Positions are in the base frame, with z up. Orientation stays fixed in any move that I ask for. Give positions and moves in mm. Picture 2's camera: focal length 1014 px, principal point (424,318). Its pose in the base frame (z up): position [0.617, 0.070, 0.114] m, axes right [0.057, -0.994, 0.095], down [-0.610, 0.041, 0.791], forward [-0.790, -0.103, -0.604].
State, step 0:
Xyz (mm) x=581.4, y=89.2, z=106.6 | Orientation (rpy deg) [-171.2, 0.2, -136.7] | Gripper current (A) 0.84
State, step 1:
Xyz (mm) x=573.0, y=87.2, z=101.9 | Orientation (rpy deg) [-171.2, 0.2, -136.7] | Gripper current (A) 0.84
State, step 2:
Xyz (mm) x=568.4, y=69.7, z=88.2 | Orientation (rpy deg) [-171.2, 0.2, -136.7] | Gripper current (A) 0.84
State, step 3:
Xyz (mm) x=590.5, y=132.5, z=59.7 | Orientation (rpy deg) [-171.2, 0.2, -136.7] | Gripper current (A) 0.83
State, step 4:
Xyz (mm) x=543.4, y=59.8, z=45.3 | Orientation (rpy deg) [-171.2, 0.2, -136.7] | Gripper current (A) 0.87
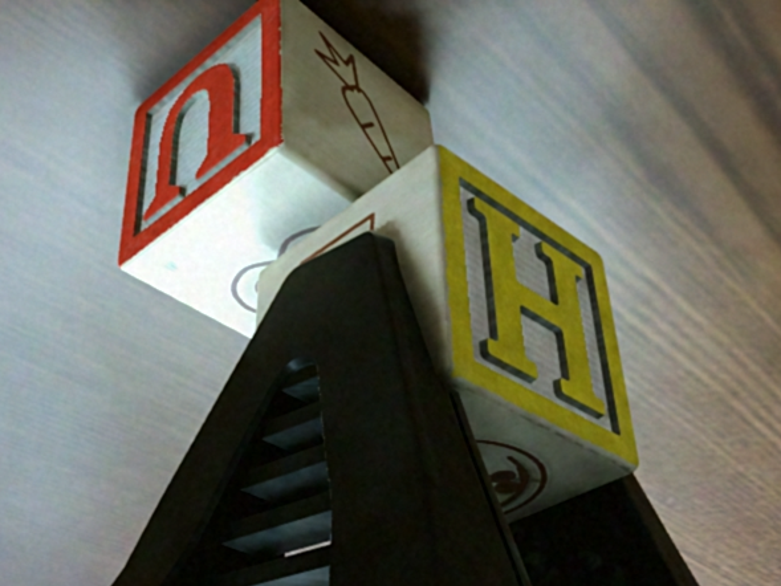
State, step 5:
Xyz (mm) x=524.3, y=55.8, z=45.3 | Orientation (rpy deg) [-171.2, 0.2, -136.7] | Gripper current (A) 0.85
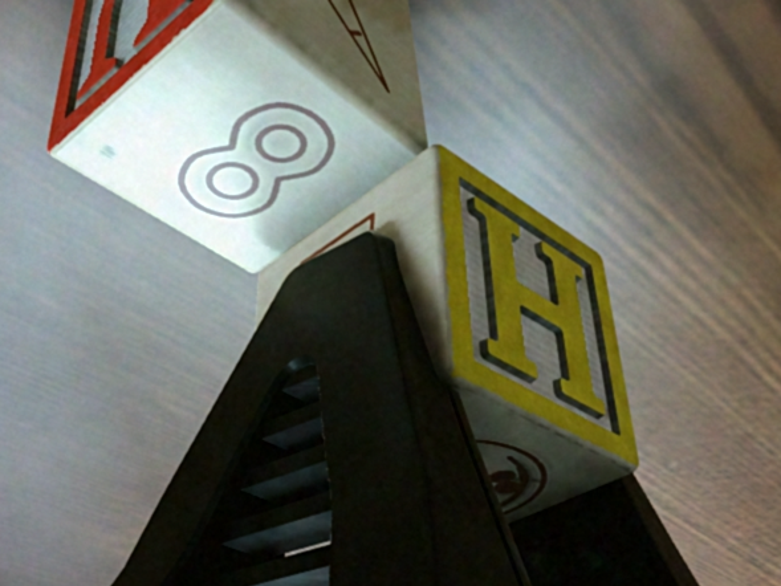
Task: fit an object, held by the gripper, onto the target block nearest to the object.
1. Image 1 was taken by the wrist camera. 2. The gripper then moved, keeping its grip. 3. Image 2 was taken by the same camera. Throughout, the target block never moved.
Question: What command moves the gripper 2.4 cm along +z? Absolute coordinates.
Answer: x=524.3, y=55.8, z=69.3
